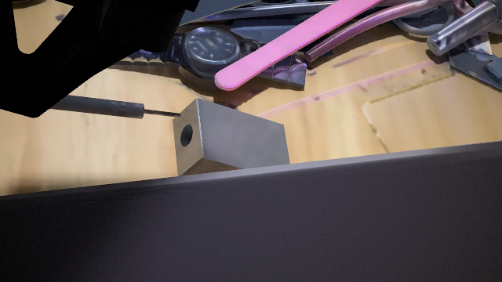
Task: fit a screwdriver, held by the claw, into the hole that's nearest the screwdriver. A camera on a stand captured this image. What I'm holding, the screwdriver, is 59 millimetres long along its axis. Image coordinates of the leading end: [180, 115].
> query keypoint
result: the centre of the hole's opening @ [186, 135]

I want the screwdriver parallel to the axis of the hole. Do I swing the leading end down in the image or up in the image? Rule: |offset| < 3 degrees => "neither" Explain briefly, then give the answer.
Leading end at [180, 115]
30 mm back along its center line: [99, 106]
If it were straight, that would be at [108, 94]
The difference has a component of 14.0 px down in the image
At about 2.85 px/mm, that's 14.0 / 2.85 = 4.9 mm
Its back end leans asin(4.9 / 30) = 9° that way, so its leading end points up in the image
=> down
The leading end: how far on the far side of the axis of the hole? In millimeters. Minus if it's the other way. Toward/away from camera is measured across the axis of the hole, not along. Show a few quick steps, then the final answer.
Leading end at [180, 115], hole at [186, 135]
Gap along the axis ≈ 1.4 mm
Pushed straight in, it lands at [183, 116]
Its miss has a component of 8.3 px away from the camera
Scale that way ≈ 1.39 px/mm
Offset = 8.3 / 1.39 = 6.0 mm
=> 6.0
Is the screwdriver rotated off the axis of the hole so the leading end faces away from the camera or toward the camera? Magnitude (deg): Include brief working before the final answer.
If it were straight, the screwdriver would be seen about 60° from end-on
It's seen about 72° from end-on
Its back end leans 72 - 60 = 12° away from the camera, so its leading end points toward the camera
=> 12 degrees toward
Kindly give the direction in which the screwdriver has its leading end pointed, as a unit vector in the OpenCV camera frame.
[0.92, 0.10, 0.38]
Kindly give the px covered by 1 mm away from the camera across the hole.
1.4
